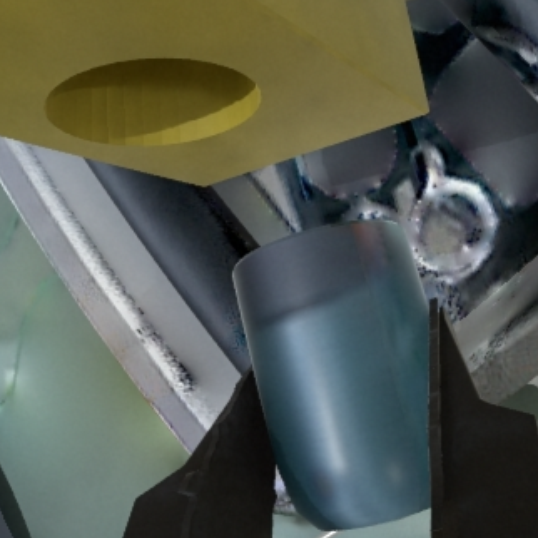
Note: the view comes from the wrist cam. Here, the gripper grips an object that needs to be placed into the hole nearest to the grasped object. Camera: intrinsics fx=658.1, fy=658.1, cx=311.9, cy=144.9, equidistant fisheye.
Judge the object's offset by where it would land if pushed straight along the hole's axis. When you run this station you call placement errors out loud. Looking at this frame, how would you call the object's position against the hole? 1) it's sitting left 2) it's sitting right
2

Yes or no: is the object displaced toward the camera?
No

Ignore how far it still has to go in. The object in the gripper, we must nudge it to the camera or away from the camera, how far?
To the camera, 12 mm.

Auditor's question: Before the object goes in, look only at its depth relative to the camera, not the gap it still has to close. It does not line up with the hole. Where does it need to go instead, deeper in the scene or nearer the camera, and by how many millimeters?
Nearer the camera, 12 mm

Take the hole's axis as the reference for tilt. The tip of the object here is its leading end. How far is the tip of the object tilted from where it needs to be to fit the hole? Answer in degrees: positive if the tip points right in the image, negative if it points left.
-6°

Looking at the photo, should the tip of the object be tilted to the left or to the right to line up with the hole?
To the right.

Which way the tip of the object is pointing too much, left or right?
It points too much to the left.

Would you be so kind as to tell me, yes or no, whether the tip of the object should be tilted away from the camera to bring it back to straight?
No
